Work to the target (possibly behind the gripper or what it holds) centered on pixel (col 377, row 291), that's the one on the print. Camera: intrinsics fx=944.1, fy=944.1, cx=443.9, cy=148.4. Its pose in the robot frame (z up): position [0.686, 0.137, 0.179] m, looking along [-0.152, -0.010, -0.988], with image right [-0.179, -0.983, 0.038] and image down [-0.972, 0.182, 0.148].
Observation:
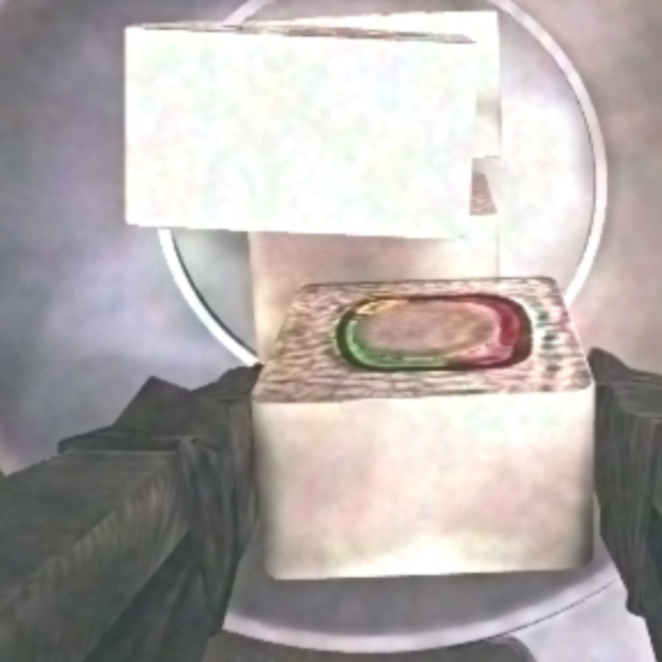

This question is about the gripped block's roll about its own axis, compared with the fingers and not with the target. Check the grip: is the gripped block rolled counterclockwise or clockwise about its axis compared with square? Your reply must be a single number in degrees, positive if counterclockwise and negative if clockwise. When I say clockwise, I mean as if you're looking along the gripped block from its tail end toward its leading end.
1
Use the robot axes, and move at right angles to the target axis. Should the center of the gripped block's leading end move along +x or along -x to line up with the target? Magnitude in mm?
9.1 mm +x
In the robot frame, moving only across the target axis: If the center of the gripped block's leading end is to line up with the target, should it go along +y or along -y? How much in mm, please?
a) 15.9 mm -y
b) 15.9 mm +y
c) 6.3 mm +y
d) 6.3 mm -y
c
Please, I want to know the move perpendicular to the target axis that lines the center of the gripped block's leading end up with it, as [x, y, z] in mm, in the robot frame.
[9.1, 6.3, 0.0]
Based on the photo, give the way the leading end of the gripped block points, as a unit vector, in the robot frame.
[0.06, -0.03, -1.00]
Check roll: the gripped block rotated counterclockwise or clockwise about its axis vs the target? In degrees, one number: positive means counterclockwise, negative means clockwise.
-1
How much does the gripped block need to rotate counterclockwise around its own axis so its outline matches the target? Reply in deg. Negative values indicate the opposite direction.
1
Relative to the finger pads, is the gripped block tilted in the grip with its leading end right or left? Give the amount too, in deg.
0 deg
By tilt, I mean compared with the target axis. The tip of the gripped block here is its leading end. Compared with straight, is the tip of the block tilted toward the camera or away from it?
The tip is tilted 4° toward the camera.
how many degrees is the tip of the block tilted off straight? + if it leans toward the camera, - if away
+4°
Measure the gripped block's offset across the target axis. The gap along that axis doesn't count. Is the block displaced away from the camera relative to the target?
Yes
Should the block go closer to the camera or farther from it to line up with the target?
Closer
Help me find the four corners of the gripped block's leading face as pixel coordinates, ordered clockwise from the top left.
(301, 283), (554, 274), (554, 407), (309, 415)
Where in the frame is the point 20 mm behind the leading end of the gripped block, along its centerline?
(430, 412)
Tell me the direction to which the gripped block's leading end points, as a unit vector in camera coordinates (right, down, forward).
[-0.01, -0.21, 0.98]
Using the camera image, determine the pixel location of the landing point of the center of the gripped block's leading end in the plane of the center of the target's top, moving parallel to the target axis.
(429, 340)
